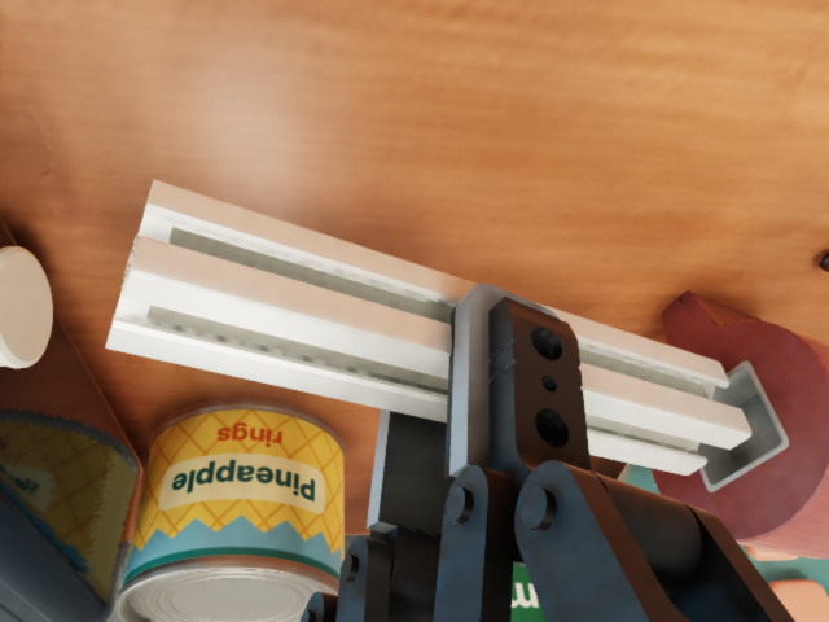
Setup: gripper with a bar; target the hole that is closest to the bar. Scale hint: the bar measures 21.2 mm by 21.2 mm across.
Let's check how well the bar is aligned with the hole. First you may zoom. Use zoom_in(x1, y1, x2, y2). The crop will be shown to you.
zoom_in(480, 282, 820, 622)
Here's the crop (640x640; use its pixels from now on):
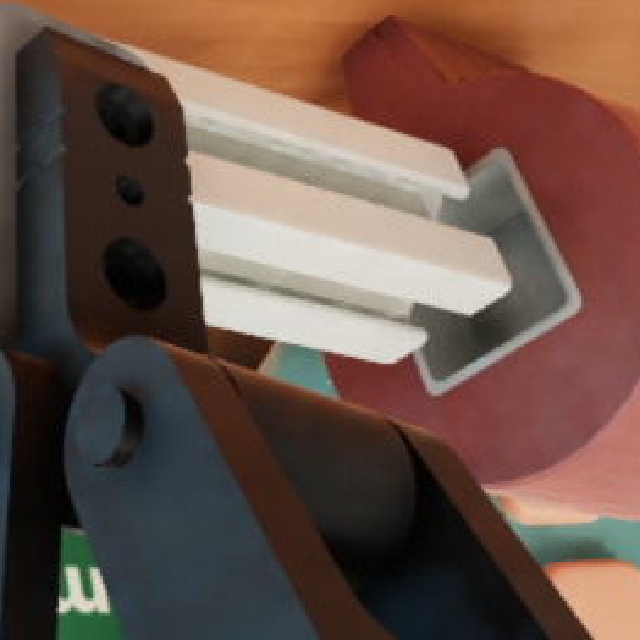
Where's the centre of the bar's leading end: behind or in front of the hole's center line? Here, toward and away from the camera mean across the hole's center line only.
in front
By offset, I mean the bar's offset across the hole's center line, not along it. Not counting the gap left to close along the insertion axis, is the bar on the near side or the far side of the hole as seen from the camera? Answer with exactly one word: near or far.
near
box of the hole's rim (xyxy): [378, 156, 572, 385]
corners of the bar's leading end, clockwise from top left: [334, 229], [449, 144], [515, 288], [385, 368]
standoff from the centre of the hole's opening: 11.8 mm
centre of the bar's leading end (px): [417, 256]
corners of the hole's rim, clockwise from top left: [378, 244], [499, 156], [572, 302], [435, 385]
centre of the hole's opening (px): [467, 270]
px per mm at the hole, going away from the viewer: 6.3
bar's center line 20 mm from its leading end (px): [301, 225]
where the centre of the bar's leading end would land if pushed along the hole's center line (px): [480, 274]
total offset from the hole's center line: 2.1 mm
